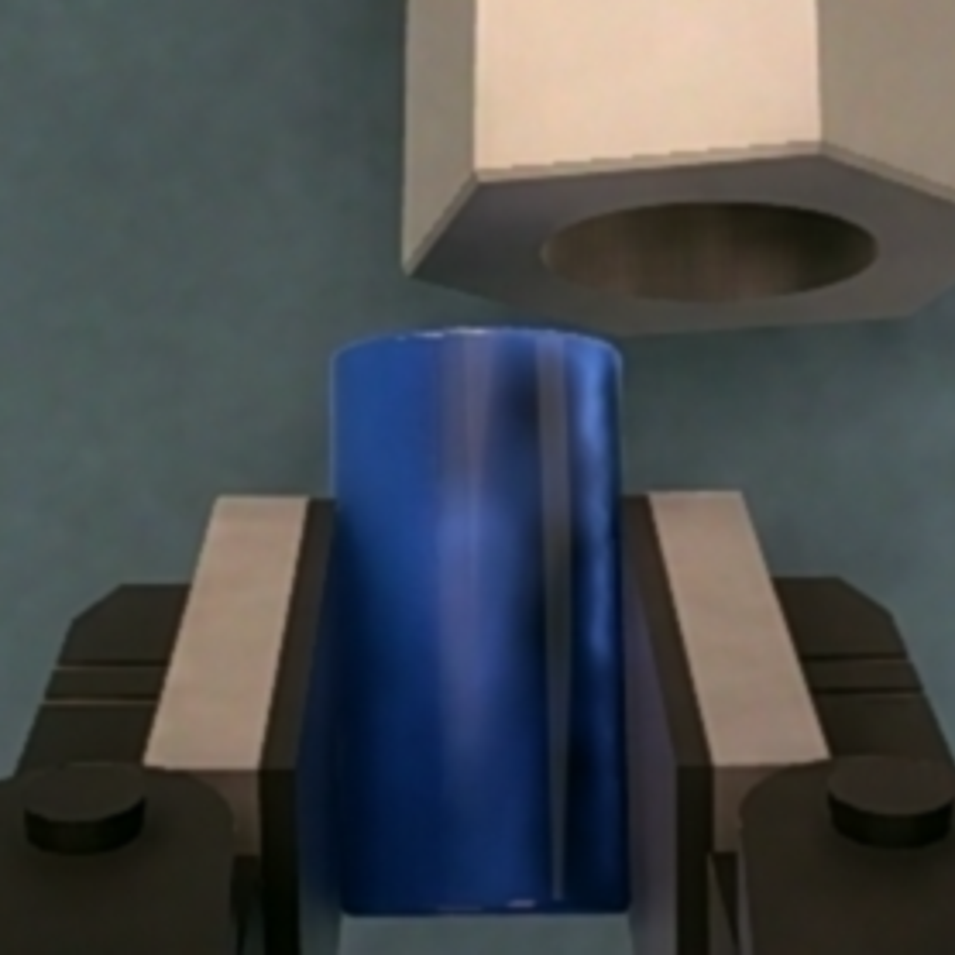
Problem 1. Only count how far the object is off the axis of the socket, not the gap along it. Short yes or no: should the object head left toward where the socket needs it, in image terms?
No

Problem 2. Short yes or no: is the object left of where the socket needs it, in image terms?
Yes

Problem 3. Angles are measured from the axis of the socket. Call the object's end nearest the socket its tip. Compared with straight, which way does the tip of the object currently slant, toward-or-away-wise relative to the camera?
Toward the camera

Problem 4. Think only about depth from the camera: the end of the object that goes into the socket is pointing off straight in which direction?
Toward the camera
